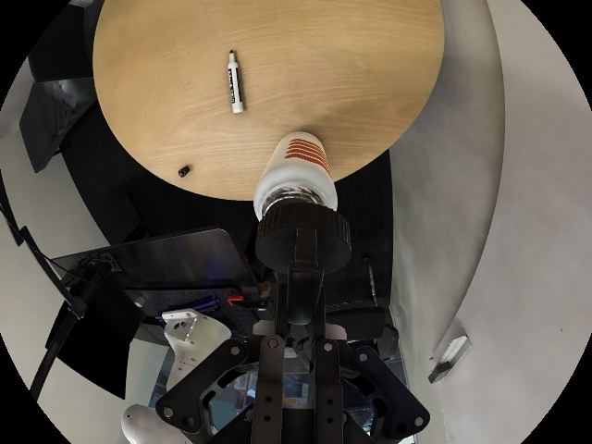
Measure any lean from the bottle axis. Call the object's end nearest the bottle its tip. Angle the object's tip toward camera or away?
away

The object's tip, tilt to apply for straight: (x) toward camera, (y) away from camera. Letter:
y

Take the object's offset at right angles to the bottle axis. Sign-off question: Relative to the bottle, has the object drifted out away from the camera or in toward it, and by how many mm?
In toward the camera, 14.5 mm

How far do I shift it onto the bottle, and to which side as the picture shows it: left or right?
9.3 mm to the left

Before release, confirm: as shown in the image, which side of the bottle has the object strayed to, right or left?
Right

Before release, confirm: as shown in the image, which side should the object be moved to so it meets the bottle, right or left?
Left
